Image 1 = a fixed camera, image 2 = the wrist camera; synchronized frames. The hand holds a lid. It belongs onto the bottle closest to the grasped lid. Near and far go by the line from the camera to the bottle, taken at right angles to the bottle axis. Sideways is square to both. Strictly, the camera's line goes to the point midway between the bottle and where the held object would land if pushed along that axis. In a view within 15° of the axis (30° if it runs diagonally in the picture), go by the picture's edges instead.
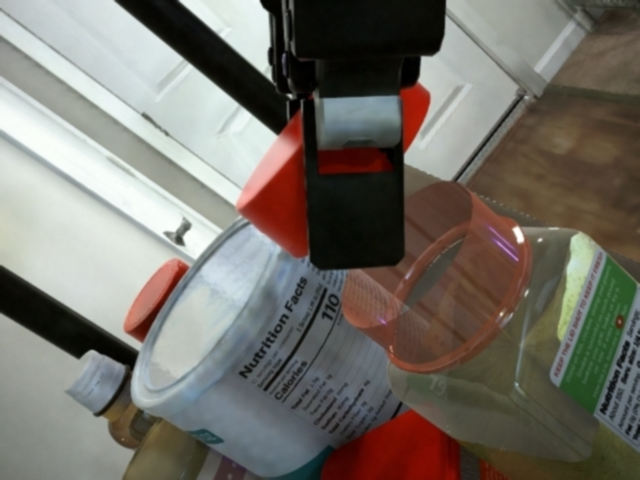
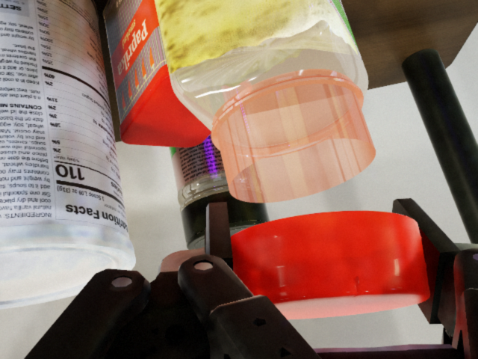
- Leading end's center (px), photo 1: (358, 174)
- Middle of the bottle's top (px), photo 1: (448, 289)
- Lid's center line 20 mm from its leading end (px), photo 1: (299, 125)
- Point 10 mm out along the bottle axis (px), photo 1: (424, 269)
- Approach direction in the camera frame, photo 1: [0.73, 0.57, 0.37]
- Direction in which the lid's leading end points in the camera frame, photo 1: [0.77, 0.59, 0.22]
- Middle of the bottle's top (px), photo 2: (288, 124)
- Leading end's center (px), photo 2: (319, 238)
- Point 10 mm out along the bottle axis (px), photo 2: (295, 151)
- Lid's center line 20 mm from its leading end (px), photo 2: (328, 308)
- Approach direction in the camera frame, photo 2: [-0.22, -0.91, 0.36]
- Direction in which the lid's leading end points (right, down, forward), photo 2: [-0.07, -0.94, 0.35]
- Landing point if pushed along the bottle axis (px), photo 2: (284, 113)
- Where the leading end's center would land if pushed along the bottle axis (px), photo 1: (464, 263)
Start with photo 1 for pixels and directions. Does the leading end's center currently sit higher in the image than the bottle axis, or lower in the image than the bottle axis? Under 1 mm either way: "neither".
Higher
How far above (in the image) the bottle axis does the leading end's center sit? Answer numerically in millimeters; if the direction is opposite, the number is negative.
8.3
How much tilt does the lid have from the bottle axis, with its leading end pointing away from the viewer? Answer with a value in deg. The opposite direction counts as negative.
-9
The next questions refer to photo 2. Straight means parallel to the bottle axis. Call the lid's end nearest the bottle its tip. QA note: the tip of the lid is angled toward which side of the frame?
Right
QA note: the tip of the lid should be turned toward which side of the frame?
Left
